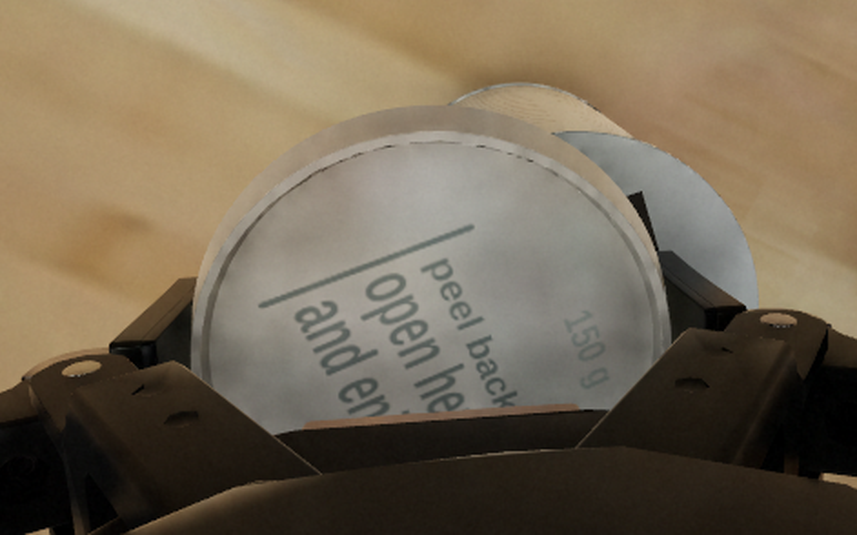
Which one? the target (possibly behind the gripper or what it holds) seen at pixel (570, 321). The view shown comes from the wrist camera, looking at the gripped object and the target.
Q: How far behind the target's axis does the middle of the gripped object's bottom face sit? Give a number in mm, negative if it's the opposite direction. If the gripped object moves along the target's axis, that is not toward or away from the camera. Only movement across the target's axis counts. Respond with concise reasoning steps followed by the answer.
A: Leading end at (433, 337), target at (570, 321)
Gap along the axis ≈ 21.6 mm
Pushed straight on, it lands at (431, 293)
Its miss has a component of 63.2 px toward the viewer
Scale that way ≈ 4.83 px/mm
Offset = 63.2 / 4.83 = 13.1 mm
=> -13.1
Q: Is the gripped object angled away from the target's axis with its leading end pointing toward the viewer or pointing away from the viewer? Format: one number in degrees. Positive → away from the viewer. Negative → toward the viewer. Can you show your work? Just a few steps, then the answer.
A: Leading end at (433, 337)
10 mm back along its center line: (435, 366)
If it were straight, that would be at (434, 362)
The difference has a component of 4.0 px away from the viewer
At about 6.02 px/mm, that's 4.0 / 6.02 = 0.7 mm
Its back end leans asin(0.7 / 10) = 4° that way, so its leading end points toward the viewer
=> -4
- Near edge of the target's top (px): (523, 136)
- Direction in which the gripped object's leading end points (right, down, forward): [-0.06, -0.26, 0.96]
